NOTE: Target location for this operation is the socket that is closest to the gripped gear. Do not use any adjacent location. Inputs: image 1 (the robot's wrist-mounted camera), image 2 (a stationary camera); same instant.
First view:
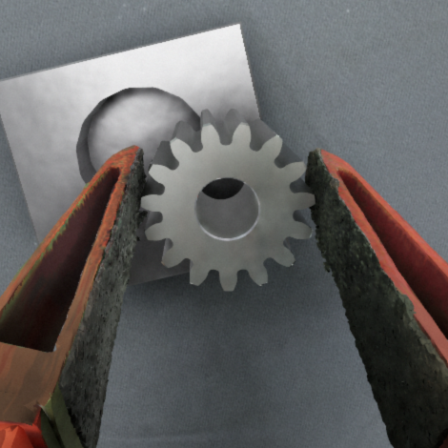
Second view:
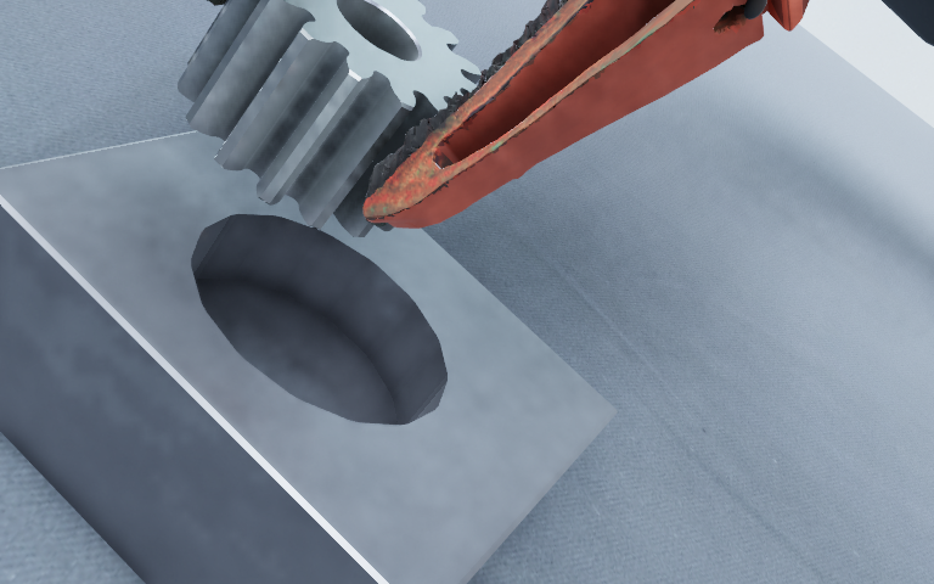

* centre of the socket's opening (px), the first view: [143, 153]
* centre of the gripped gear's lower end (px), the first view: [220, 175]
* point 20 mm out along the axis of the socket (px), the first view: [136, 171]
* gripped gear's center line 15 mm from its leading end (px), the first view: [224, 193]
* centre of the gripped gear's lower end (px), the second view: [295, 144]
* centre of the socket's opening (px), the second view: [325, 313]
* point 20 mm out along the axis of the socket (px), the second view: [392, 222]
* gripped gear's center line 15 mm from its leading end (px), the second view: [344, 75]
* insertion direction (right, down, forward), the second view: [-0.56, 0.70, 0.45]
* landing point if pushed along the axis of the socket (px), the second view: [256, 204]
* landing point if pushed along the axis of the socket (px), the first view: [216, 162]
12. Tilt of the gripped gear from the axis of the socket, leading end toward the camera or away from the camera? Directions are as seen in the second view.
away
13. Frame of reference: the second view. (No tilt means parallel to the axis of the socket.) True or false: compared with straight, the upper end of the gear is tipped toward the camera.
True
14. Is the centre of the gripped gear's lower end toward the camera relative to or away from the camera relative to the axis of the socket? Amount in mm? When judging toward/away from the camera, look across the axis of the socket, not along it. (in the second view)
16.5 mm away
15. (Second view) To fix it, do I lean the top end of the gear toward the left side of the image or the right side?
Left side
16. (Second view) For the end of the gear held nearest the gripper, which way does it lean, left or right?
right
